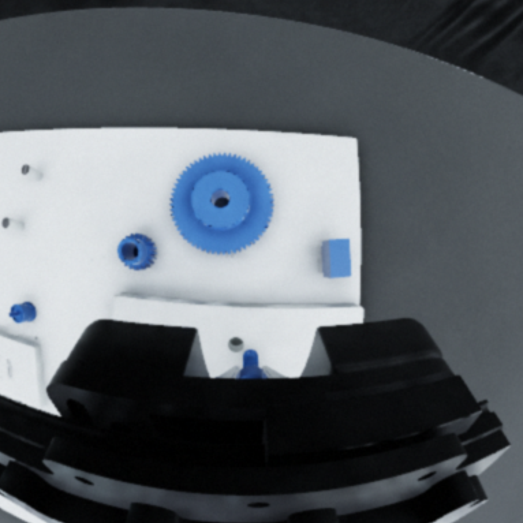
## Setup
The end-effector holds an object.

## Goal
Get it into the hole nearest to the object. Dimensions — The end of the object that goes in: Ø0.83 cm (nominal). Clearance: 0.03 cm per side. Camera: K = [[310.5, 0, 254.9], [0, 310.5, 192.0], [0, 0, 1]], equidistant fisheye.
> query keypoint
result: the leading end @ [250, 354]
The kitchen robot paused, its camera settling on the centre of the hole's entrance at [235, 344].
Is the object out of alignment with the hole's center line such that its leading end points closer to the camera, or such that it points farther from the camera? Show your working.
If it were straight, the object would be seen about 17° from end-on
It's seen about 32° from end-on
Its back end leans 32 - 17 = 15° farther from the camera, so its leading end points closer to the camera
Answer: closer
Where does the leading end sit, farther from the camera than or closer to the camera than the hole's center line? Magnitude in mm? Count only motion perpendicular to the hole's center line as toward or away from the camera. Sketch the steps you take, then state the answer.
Leading end at [250, 354], hole at [235, 344]
Gap along the axis ≈ 2.0 mm
Pushed straight in, it lands at [250, 353]
Its miss has a component of 8.9 px farther from the camera
Scale that way ≈ 1.62 px/mm
Offset = 8.9 / 1.62 = 5.5 mm
Answer: farther, 5.5 mm
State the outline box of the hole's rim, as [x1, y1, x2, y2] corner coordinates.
[227, 337, 243, 352]
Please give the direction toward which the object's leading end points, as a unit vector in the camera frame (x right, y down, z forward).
[-0.03, -0.04, 1.00]
